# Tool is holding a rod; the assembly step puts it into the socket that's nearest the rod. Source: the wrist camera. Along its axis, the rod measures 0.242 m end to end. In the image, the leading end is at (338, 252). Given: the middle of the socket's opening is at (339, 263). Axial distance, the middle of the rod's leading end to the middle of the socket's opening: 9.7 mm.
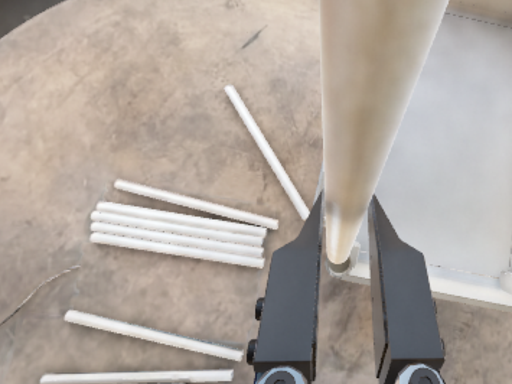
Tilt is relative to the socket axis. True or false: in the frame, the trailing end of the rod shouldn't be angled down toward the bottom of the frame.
False
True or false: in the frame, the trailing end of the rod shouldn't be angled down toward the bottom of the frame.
False
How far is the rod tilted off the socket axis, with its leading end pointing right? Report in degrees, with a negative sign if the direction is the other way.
-1
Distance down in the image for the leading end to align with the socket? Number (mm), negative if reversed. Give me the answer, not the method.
+8
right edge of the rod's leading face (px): (349, 252)
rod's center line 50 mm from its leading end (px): (340, 238)
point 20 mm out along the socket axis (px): (339, 265)
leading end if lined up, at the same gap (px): (339, 264)
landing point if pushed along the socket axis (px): (338, 251)
